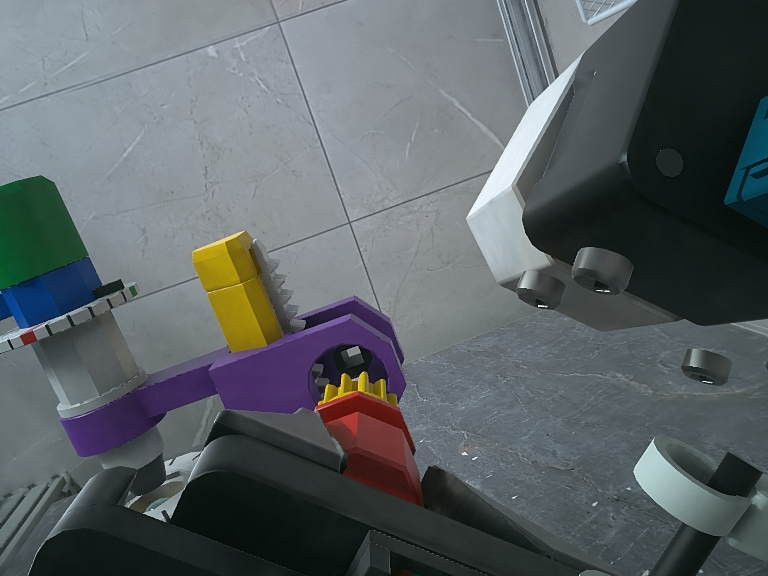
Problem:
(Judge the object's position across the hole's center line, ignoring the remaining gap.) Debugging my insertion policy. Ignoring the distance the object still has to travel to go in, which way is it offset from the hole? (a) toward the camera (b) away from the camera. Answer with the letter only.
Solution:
b

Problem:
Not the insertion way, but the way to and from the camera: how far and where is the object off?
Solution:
2 mm too far from the camera

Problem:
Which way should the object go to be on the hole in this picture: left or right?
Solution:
left

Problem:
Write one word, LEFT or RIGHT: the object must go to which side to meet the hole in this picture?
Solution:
LEFT
